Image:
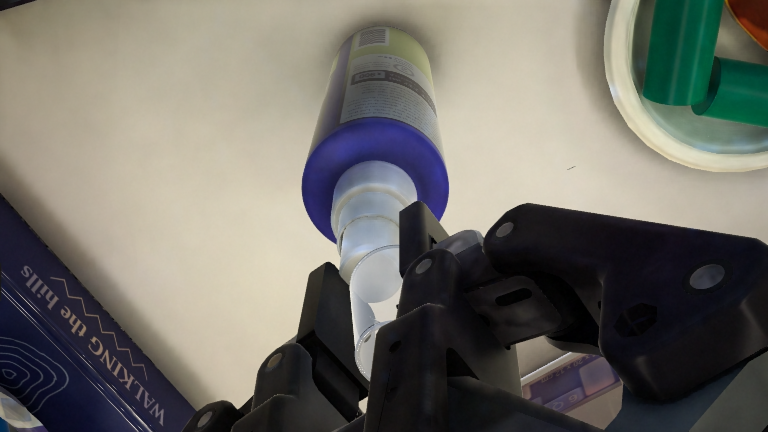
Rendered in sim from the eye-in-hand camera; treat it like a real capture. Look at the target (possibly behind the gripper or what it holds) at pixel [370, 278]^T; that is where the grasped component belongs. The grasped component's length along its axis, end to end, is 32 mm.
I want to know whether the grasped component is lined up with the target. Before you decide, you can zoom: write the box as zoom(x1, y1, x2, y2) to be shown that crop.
zoom(310, 180, 500, 370)
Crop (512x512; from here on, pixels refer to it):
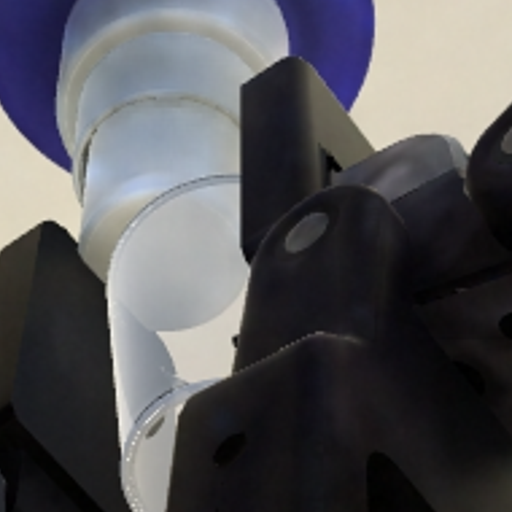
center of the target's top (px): x=163, y=264
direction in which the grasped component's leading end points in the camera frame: [0.03, -0.41, 0.91]
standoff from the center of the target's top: 3.5 mm
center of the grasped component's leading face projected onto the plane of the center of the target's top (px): x=236, y=268
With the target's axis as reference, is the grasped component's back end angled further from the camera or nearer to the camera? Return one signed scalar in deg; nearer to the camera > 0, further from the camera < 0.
+4
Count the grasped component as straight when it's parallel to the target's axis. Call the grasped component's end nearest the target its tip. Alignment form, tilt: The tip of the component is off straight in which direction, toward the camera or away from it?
The tip is off straight by 4° away from the camera.
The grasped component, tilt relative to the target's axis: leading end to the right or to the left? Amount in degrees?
1 degree right
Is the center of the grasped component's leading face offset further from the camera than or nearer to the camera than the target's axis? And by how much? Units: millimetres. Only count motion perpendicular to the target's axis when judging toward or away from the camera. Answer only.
0.2 mm further
